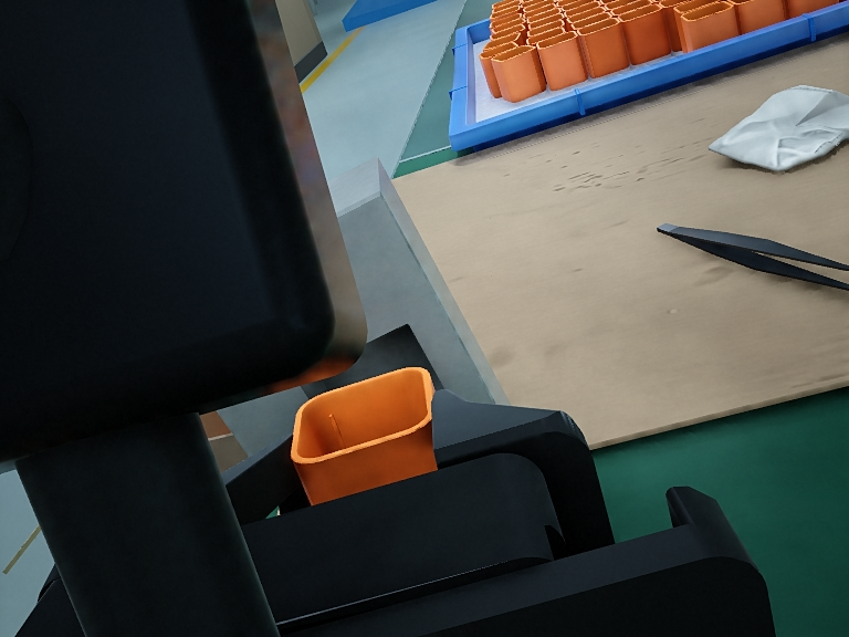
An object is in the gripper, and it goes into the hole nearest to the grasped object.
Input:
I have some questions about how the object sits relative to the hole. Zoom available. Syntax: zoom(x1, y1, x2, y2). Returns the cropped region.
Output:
zoom(200, 210, 520, 530)
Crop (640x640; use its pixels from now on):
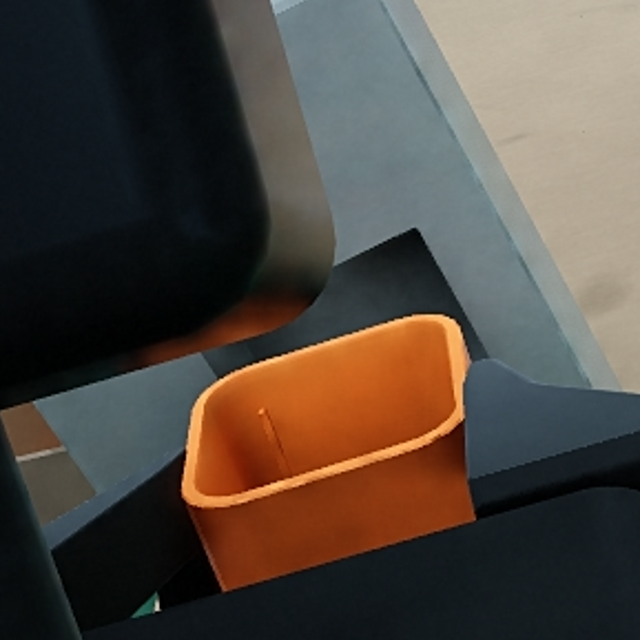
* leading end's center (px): (371, 466)
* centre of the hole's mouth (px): (367, 389)
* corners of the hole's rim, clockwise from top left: (189, 336), (416, 225), (538, 441), (323, 541)
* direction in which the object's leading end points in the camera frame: [-0.06, -0.34, 0.94]
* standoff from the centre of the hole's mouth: 22.1 mm
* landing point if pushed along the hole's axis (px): (366, 376)

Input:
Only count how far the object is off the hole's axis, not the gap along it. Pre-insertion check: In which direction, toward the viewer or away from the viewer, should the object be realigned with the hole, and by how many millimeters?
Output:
Away from the viewer, 2.1 mm

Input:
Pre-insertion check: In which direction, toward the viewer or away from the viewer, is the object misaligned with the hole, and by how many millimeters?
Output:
Toward the viewer, 2.1 mm

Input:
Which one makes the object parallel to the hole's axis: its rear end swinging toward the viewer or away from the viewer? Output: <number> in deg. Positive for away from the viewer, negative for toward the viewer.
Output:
4

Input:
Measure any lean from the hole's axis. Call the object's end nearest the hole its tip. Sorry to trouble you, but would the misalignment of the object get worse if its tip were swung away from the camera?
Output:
Yes

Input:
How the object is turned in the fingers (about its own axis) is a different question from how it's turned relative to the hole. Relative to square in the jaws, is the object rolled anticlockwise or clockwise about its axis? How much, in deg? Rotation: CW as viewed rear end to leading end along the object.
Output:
1° anticlockwise

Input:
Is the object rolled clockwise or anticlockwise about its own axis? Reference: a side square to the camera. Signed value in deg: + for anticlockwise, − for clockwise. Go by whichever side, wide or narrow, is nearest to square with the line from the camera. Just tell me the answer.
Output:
16

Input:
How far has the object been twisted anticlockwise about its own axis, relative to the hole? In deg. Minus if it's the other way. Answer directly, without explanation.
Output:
-10

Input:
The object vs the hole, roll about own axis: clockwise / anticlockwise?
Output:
clockwise
